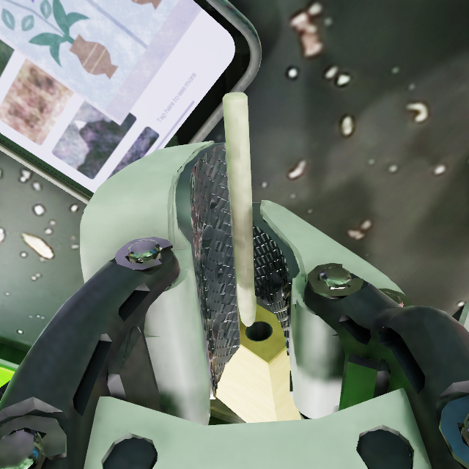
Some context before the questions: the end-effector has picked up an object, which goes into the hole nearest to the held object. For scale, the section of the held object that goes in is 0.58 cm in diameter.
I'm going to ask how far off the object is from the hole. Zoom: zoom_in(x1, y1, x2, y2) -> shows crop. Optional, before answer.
zoom_in(180, 250, 300, 370)
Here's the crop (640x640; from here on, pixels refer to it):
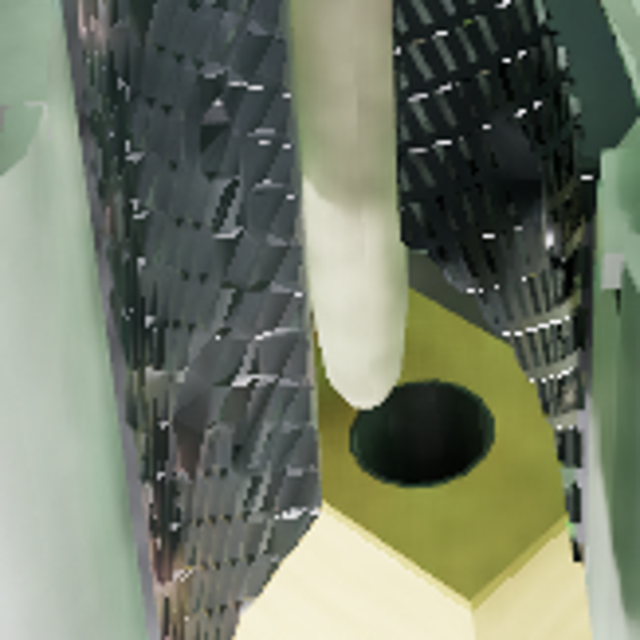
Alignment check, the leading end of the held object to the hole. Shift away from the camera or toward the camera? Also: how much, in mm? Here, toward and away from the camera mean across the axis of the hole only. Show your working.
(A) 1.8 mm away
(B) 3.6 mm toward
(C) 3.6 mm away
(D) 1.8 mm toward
Leading end at [365, 396], hole at [421, 432]
Gap along the axis ≈ 1.9 mm
Pushed straight in, it lands at [369, 419]
Its miss has a component of 21.8 px away from the camera
Scale that way ≈ 12.09 px/mm
Offset = 21.8 / 12.09 = 1.8 mm
So: D
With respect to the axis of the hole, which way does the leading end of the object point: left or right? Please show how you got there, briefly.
Leading end at [365, 396]
20 mm back along its center line: [348, 125]
If it were straight, that would be at [319, 138]
The difference has a component of 30.4 px right
At about 18.08 px/mm, that's 30.4 / 18.08 = 1.7 mm
Its tail end leans asin(1.7 / 20) = 5° that way, so its leading end points left
So: Left
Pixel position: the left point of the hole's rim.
[354, 444]
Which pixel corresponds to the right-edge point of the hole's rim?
[489, 421]
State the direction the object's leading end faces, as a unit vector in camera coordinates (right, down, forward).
[0.06, 0.86, 0.51]
